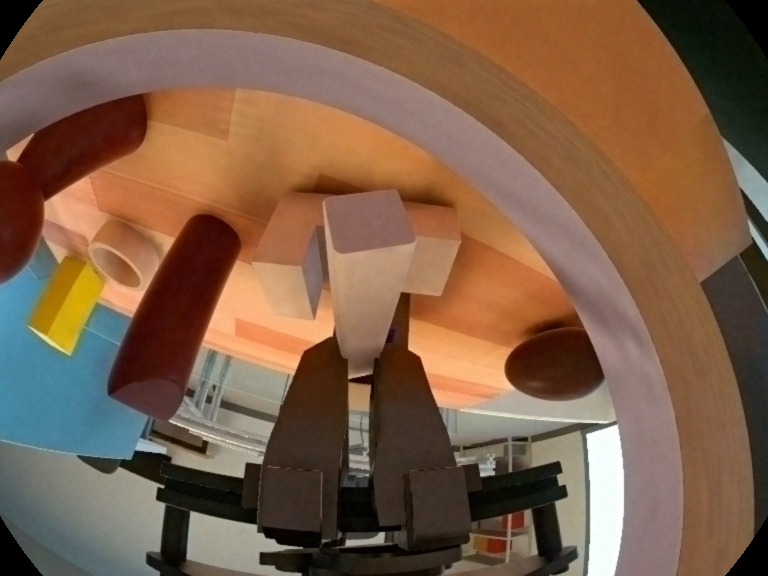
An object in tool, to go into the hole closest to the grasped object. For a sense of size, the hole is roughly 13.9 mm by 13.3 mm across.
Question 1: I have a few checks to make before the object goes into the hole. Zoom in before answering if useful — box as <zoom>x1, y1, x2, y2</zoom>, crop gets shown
<zoom>270, 290, 440, 460</zoom>
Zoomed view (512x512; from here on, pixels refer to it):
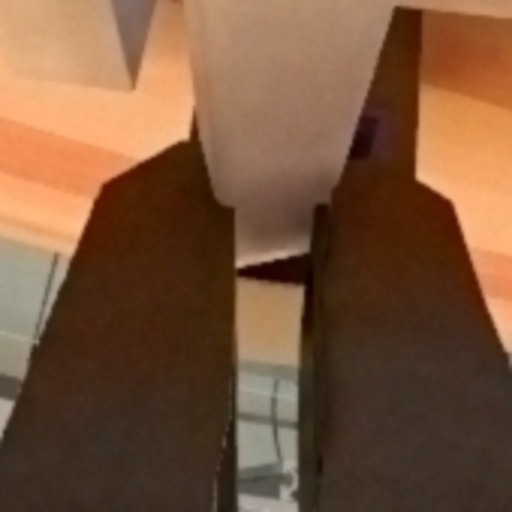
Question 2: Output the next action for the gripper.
Tilt the object's back end 7 degrees away from the viewer, pivoting on its leading end. Twist it 20 degrees clockwise, as seen from its back end. Move the object 5.2 mm to the right and 9.3 mm away from the viewer. Then slide it straight in.
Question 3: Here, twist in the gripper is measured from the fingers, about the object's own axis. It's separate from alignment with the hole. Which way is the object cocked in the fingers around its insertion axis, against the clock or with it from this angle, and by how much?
Against the clock, 14°
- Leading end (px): [262, 217]
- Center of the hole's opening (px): [318, 160]
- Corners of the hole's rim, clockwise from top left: [266, 103], [381, 117], [374, 220], [252, 205]
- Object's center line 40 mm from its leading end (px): [273, 66]
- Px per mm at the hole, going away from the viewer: 7.7
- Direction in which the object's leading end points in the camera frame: [-0.10, 0.48, 0.87]
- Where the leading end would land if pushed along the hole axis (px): [261, 226]
